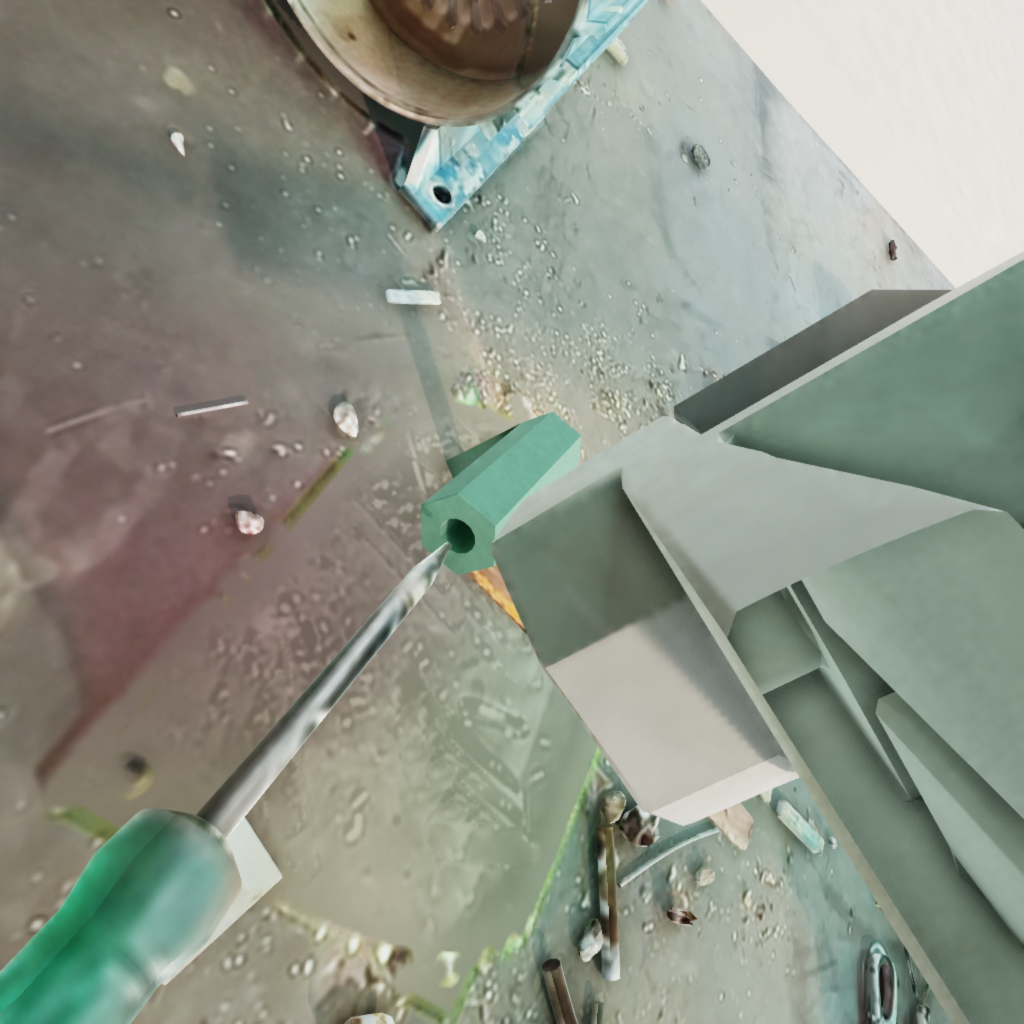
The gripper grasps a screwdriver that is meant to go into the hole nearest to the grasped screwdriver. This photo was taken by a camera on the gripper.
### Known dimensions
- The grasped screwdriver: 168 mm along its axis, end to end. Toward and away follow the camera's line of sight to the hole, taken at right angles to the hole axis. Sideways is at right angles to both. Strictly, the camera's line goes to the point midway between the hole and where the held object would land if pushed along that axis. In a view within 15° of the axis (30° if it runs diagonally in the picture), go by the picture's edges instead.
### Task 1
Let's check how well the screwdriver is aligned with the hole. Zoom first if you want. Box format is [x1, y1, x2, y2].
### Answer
[340, 470, 480, 610]
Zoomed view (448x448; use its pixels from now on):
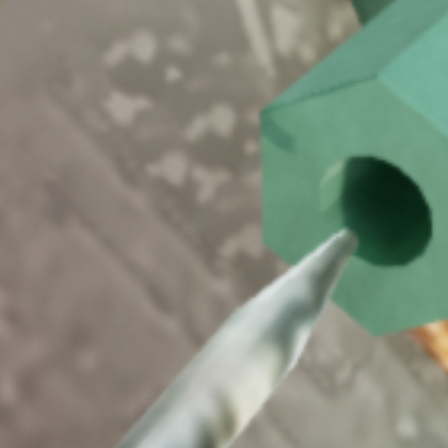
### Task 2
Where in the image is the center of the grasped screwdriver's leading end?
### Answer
[348, 238]
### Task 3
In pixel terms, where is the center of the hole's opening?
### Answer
[375, 211]
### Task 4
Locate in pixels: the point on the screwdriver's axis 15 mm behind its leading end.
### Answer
[257, 347]
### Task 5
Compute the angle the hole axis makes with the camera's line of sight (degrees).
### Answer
41
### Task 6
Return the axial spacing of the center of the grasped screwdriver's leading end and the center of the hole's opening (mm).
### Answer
4.0
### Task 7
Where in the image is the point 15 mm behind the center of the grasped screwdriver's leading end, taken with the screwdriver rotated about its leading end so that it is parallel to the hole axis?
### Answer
[241, 342]
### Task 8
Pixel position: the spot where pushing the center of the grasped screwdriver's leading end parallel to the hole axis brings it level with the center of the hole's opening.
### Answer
[373, 213]
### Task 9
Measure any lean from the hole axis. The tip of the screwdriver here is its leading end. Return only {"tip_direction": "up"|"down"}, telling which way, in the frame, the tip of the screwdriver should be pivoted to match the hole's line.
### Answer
{"tip_direction": "down"}
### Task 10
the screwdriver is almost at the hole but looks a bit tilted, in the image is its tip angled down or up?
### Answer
its tip is angled up.
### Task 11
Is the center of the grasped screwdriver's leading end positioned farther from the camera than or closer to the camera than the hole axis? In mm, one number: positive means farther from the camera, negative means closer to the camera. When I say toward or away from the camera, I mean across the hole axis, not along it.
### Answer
+0.2
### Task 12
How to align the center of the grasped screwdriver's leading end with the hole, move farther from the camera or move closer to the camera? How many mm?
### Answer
0.2 mm closer
